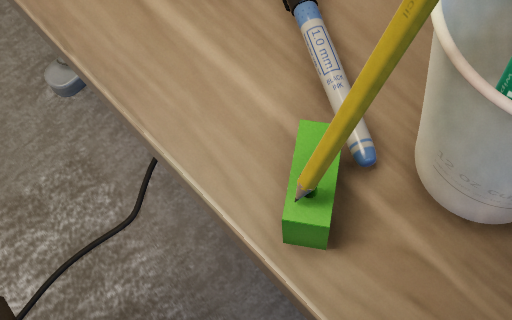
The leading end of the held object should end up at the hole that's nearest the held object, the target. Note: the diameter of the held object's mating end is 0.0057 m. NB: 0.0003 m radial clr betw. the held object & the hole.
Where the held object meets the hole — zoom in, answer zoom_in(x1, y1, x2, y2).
zoom_in(250, 140, 350, 240)
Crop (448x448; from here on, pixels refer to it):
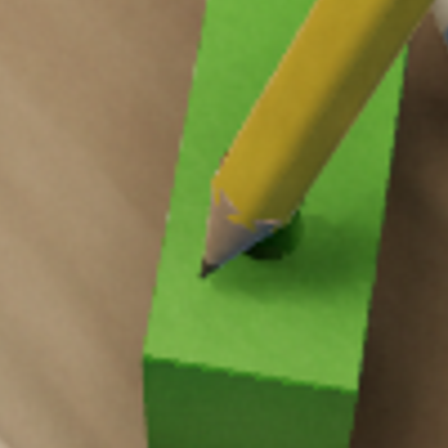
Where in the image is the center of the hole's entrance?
(267, 227)
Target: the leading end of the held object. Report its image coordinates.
(202, 276)
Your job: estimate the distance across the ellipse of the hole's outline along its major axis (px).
73
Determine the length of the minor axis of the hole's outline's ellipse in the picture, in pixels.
68
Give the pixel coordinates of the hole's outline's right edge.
(304, 228)
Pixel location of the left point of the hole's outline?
(230, 225)
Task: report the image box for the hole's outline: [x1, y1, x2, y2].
[230, 193, 303, 261]
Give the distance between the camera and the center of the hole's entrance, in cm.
22.9 cm
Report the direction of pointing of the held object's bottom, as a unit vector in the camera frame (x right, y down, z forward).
[-0.22, 0.50, 0.84]
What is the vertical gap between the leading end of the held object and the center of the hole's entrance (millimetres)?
0.9
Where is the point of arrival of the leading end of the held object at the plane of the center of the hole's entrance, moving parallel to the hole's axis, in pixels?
(202, 280)
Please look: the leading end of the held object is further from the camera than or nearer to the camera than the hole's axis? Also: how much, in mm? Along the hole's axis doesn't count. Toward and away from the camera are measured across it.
5.1 mm nearer
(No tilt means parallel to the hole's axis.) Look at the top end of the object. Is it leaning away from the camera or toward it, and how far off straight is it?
Away from the camera, 7 degrees
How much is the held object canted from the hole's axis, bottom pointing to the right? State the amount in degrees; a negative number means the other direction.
-16
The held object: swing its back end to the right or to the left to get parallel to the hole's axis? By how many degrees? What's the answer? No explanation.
16 degrees left
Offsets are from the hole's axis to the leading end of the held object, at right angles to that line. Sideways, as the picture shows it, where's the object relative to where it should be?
Too far left
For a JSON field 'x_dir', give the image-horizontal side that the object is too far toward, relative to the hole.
left
